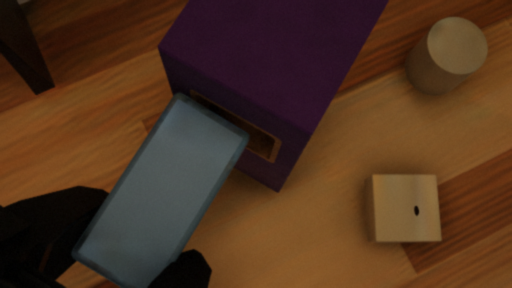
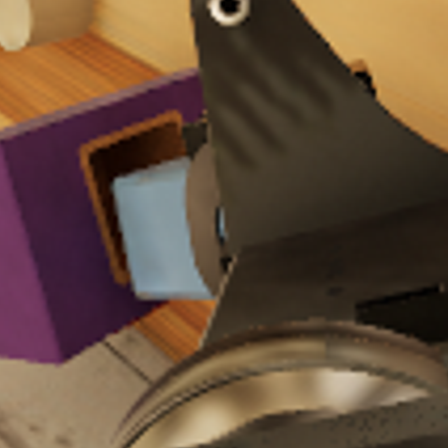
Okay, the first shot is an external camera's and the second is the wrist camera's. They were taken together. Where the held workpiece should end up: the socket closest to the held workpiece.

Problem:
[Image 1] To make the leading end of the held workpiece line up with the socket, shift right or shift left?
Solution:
Right
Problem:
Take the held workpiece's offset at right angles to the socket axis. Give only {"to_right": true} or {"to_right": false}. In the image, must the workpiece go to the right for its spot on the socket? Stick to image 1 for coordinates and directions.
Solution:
{"to_right": true}
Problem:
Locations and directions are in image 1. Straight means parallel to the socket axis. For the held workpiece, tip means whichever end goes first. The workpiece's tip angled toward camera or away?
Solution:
toward
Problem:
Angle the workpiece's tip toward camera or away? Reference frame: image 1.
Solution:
away
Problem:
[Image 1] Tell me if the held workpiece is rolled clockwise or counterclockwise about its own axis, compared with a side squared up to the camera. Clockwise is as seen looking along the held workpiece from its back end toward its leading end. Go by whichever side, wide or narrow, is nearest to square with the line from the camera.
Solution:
Counterclockwise
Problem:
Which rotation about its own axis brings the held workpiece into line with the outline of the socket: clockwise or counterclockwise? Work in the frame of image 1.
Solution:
Counterclockwise
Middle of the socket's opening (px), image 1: (234, 129)
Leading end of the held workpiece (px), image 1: (213, 120)
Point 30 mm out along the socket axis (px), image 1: (188, 204)
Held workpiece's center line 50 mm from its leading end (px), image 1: (133, 248)
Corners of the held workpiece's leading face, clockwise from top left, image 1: (177, 88), (252, 134), (245, 147), (180, 107)
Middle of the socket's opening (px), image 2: (150, 193)
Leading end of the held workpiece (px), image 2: (160, 224)
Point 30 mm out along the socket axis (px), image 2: (240, 184)
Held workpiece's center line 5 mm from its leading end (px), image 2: (175, 222)
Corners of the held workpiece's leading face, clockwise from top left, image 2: (106, 179), (186, 156), (208, 264), (131, 300)
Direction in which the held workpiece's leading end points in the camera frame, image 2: [-0.72, 0.20, 0.66]
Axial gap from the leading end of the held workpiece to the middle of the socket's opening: 0.0011 m
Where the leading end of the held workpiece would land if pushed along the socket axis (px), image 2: (157, 224)
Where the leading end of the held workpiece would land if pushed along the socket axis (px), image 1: (215, 117)
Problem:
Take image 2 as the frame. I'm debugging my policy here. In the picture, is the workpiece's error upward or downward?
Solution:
Downward
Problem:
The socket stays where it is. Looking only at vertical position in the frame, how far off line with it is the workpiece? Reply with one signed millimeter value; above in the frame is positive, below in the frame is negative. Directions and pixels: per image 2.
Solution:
-7.5 mm
